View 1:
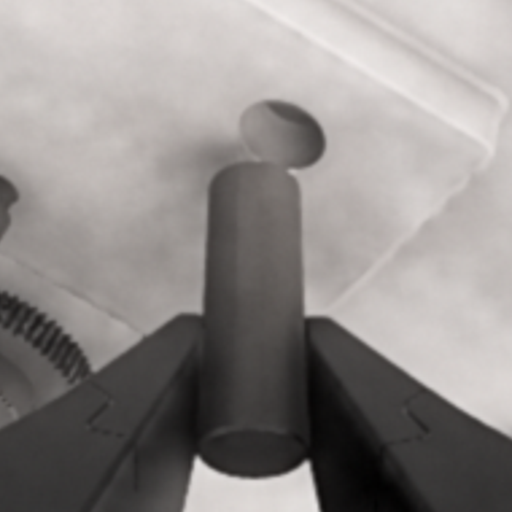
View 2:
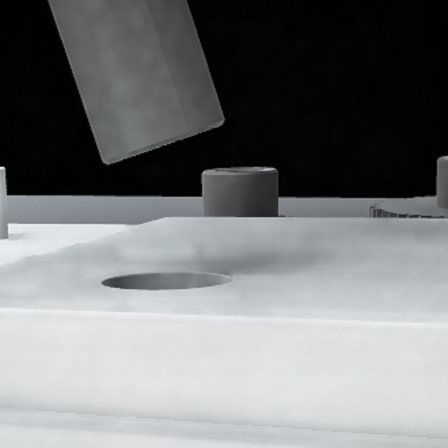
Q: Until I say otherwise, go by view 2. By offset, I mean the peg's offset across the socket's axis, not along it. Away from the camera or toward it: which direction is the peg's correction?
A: Away from the camera.
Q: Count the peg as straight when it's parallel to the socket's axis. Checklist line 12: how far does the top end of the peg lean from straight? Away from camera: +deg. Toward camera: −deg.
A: 3°
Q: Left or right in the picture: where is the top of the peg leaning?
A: Left
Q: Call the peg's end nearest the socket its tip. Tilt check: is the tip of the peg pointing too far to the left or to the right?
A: right
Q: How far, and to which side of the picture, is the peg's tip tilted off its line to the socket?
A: 17° to the right
